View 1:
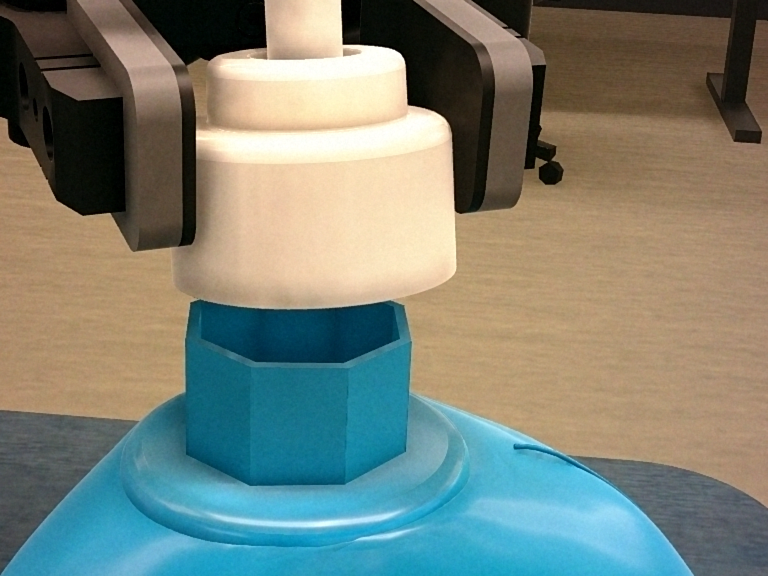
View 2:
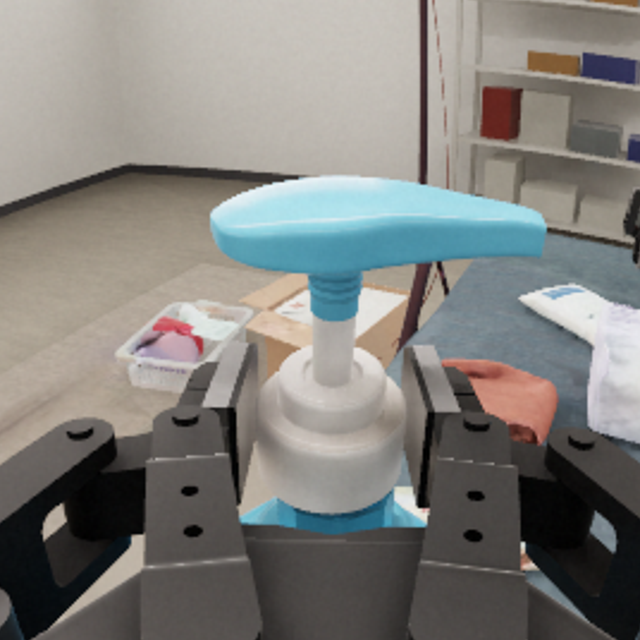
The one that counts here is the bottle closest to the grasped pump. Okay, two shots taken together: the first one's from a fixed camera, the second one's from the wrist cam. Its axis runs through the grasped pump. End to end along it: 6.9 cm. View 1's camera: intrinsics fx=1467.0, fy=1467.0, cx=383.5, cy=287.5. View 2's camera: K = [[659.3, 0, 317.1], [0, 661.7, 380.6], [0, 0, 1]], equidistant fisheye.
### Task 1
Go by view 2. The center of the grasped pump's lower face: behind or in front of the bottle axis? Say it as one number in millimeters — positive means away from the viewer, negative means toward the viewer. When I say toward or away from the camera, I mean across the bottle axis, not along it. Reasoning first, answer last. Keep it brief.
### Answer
View 2: bottom at [329, 459], bottle at [336, 482]
View 1: bottom at [314, 270], bottle at [298, 320]
Let g be the gap along the axis, d the offset away from view 2's camera, and s the offset to the right in view 2
s ≈ -1.8 mm
In view 2 it looks 5.7 mm out along the axis: 0.78 g + 0.62 d = 5.7
In view 1 it looks 6.3 mm out along the axis: 0.92 g - 0.37 d - 0.13 s = 6.3
Solving: g = 6.8 mm, d = 0.6 mm
Final answer: +0.6
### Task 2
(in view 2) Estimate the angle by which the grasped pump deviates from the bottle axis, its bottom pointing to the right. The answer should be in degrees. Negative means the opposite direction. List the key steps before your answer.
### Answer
Bottom at [329, 459]
50 mm back along its center line: [335, 279]
If it were straight, that would be at [329, 265]
The difference has a component of 5.9 px to the right
At about 4.87 px/mm, that's 5.9 / 4.87 = 1.2 mm
Its back end leans asin(1.2 / 50) = 1° that way, so its bottom points to the left
Final answer: -1
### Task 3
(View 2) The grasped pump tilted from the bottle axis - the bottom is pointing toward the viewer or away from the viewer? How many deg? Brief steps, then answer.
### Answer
If it were straight, the grasped pump would be seen about 54° from end-on
It's seen about 45° from end-on
Its back end leans 54 - 45 = 9° toward the viewer, so its bottom points away from the viewer
Final answer: 9° away
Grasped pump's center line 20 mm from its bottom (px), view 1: [307, 111]
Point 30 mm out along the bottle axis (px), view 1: [304, 90]
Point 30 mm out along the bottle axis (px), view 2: [337, 378]
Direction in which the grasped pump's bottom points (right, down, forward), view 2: [-0.01, 0.79, 0.61]
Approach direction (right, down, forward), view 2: [0.01, 0.87, 0.49]
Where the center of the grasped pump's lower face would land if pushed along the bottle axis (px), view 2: [329, 481]
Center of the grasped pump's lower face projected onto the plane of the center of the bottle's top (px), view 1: [313, 321]
